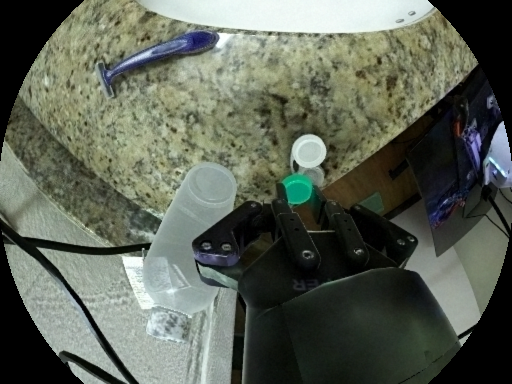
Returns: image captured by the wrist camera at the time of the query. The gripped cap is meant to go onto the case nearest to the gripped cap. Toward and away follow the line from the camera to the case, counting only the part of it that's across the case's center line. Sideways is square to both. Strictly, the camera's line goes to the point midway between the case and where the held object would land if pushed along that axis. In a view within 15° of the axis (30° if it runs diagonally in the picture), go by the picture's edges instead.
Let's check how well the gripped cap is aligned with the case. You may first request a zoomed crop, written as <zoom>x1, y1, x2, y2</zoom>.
<zoom>250, 110, 350, 210</zoom>
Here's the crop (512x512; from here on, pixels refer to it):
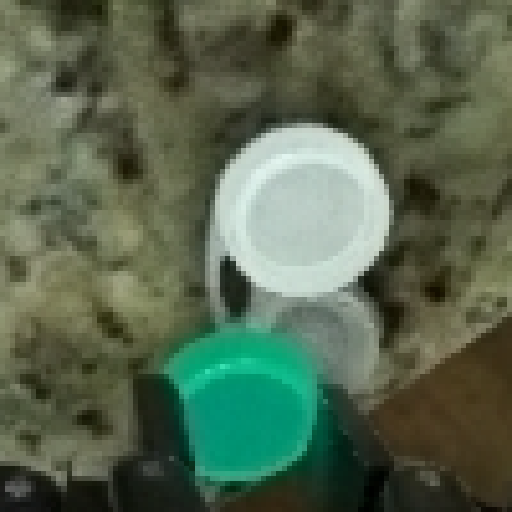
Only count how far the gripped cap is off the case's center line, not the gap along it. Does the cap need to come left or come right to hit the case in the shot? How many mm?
Right, 16.5 mm
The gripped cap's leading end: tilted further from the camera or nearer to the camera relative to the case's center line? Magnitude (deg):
0 degrees
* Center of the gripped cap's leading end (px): [235, 395]
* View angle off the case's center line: 40 degrees
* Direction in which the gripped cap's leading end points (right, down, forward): [0.04, -0.66, 0.75]
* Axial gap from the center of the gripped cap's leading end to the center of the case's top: 9.2 mm
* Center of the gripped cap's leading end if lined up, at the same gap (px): [323, 388]
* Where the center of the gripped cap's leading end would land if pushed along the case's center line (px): [228, 365]
